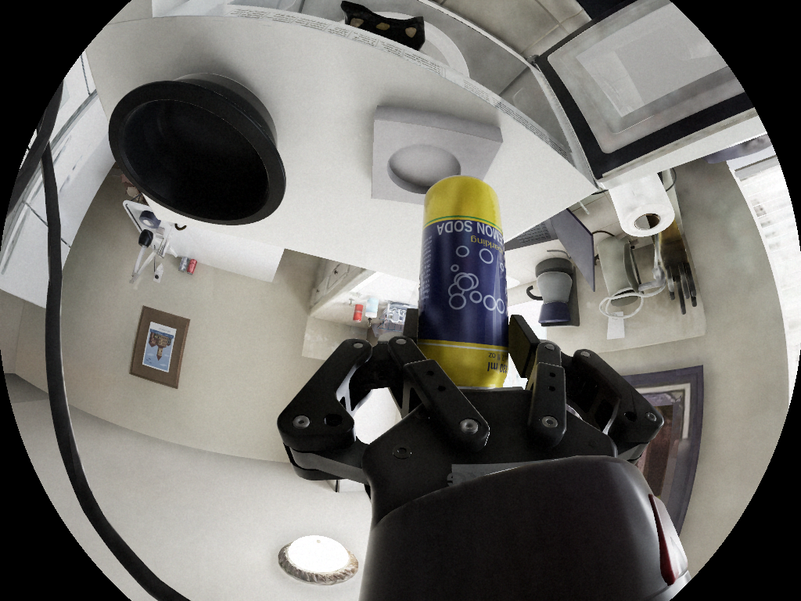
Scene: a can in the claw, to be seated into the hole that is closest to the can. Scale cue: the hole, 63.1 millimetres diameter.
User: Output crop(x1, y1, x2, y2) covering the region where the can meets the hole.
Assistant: crop(290, 150, 650, 510)
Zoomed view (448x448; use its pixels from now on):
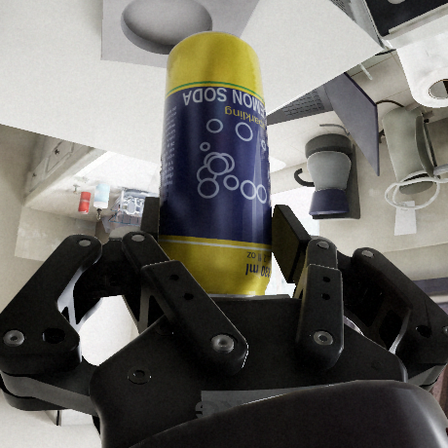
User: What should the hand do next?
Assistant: Shift the can 31.2 mm to the left. Then push it straight in.
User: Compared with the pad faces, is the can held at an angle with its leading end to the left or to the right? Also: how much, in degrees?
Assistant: 0°
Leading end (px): (213, 57)
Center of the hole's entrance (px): (166, 26)
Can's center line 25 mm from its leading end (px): (214, 88)
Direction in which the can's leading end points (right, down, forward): [0.09, -0.94, 0.33]
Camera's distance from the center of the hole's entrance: 24.5 cm
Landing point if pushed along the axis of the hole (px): (212, 27)
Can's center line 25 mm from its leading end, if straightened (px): (213, 89)
